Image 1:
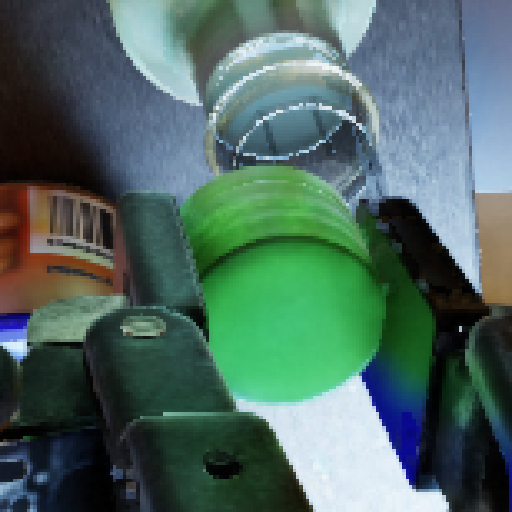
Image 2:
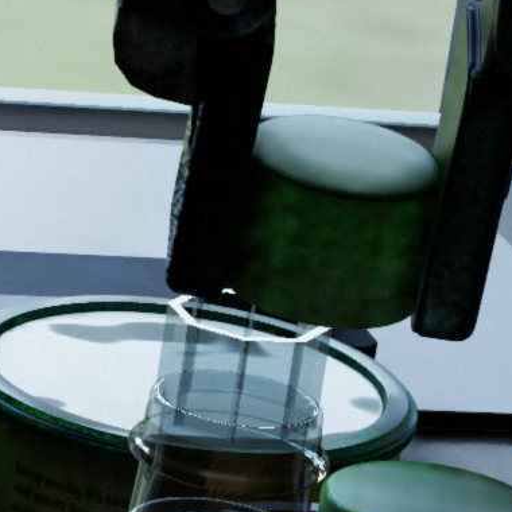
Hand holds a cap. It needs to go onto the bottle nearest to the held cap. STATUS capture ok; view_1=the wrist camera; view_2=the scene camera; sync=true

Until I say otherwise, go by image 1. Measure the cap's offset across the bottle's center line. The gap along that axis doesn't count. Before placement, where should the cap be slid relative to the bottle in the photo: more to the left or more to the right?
It should be slid more to the right.
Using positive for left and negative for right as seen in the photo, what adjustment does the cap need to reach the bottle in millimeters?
-8.6 mm
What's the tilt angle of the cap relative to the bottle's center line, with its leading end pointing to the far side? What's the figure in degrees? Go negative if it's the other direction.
7
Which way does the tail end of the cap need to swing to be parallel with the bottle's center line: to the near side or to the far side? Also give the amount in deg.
Far side, 7 degrees
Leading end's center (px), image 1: x=260, y=248
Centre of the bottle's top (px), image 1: x=317, y=212
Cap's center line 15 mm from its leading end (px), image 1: x=279, y=313
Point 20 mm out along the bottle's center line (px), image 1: x=350, y=312
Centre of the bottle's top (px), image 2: x=250, y=315
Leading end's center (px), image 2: x=319, y=283
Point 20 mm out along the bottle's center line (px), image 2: x=273, y=162
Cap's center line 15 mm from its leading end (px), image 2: x=340, y=174
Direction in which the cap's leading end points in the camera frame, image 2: [-0.15, 0.88, 0.45]
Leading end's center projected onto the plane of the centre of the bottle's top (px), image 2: x=314, y=317
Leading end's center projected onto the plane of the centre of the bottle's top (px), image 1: x=254, y=228
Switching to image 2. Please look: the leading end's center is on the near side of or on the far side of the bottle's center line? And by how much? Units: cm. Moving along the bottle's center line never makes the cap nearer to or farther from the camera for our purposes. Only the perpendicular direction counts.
Far side, 0.32 cm
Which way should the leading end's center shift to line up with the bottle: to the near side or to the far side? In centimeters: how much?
Near side, 0.32 cm
